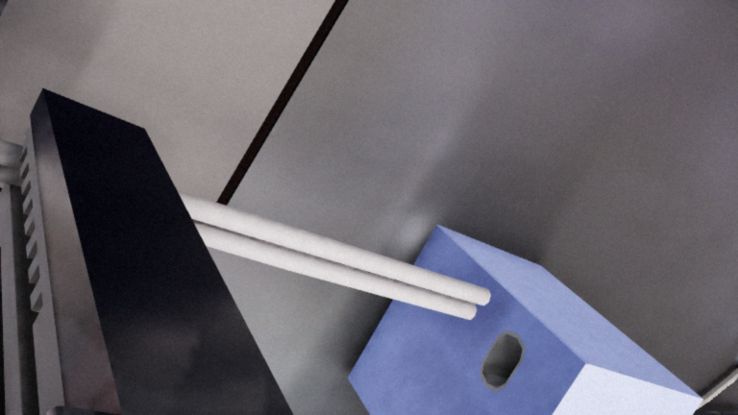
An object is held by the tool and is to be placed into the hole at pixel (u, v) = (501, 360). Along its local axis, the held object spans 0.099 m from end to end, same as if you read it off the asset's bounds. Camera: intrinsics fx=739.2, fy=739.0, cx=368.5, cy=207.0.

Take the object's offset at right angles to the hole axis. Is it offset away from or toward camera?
Away
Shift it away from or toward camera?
Toward
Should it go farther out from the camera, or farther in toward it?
Farther in toward the camera, 1.8 mm.
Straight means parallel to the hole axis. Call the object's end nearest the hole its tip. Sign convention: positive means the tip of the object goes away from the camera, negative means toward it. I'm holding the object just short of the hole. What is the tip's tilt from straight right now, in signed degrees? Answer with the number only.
3
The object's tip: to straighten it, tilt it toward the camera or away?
Toward, by 3°.
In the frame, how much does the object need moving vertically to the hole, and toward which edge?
8.1 mm, toward the bottom edge
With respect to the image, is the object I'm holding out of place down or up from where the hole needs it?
up
